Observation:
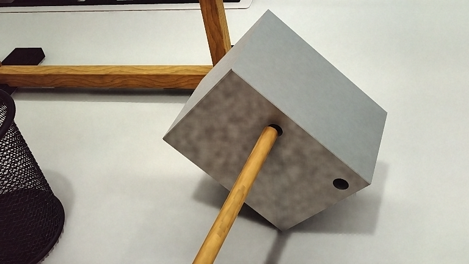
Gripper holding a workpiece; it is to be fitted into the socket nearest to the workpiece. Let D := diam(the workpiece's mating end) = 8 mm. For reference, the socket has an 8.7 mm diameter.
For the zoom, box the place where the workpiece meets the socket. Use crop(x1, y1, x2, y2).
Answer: crop(220, 90, 320, 190)
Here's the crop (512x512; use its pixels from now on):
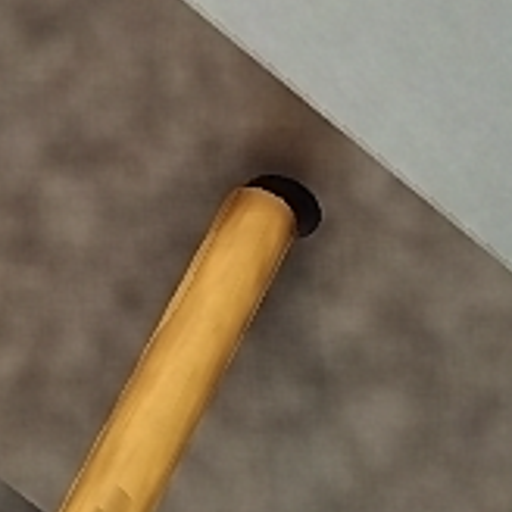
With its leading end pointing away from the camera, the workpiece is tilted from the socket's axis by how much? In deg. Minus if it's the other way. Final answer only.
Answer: -4.8
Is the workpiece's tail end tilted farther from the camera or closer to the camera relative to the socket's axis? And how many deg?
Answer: farther, 4.8°
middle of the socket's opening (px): (280, 207)
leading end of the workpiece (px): (264, 207)
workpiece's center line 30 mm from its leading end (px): (156, 416)
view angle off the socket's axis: 44.7°
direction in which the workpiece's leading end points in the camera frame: [0.40, -0.68, 0.62]
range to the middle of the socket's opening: 28.1 cm
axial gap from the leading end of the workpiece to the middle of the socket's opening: 2 mm
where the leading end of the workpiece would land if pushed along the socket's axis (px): (269, 197)
